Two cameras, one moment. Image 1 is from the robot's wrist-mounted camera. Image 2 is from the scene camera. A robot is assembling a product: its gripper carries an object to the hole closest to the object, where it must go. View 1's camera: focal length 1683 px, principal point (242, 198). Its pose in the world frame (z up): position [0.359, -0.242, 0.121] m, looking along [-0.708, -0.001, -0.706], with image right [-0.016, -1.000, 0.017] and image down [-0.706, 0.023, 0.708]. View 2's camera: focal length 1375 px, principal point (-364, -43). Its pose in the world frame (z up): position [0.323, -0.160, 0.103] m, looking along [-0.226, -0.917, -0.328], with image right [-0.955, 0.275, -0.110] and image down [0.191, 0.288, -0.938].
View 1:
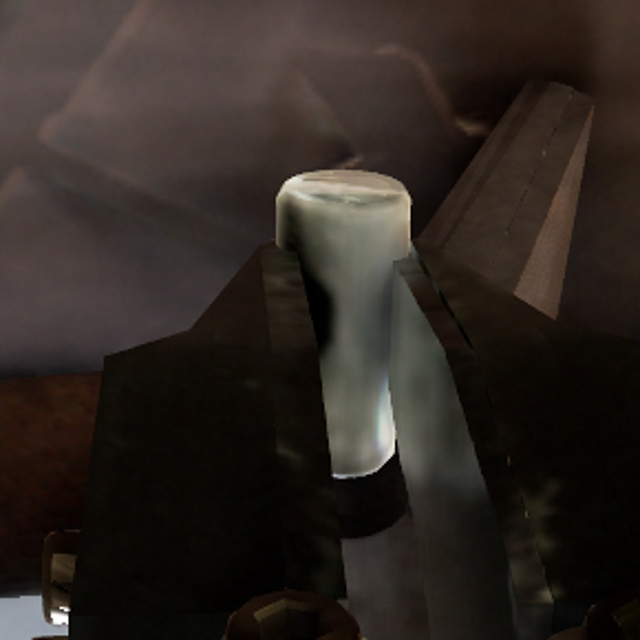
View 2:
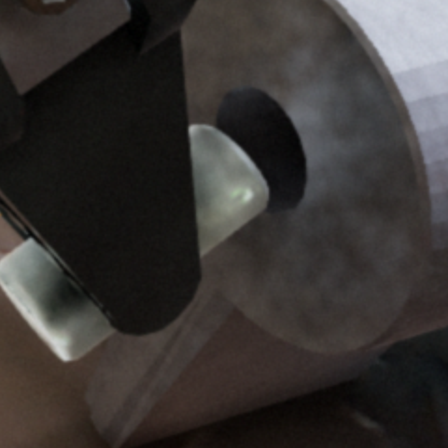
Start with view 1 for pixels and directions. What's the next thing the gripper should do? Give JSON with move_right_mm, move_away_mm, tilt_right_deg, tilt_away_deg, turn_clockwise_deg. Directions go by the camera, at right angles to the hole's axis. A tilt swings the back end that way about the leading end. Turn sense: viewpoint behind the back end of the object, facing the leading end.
{"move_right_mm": 0.6, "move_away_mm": 0.0, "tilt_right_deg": 1, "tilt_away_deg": -27, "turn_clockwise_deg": 0}
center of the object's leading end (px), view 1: (338, 456)
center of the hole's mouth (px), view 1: (344, 478)
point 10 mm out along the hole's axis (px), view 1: (348, 401)
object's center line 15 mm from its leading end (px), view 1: (341, 278)
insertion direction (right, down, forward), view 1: [0.02, 0.71, 0.71]
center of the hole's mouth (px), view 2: (259, 149)
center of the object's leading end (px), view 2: (235, 160)
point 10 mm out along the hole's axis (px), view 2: (159, 175)
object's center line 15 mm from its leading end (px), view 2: (97, 265)
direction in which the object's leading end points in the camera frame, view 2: [0.80, -0.59, 0.03]
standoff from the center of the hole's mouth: 2.9 mm
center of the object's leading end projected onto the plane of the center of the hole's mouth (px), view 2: (264, 153)
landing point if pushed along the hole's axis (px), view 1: (337, 477)
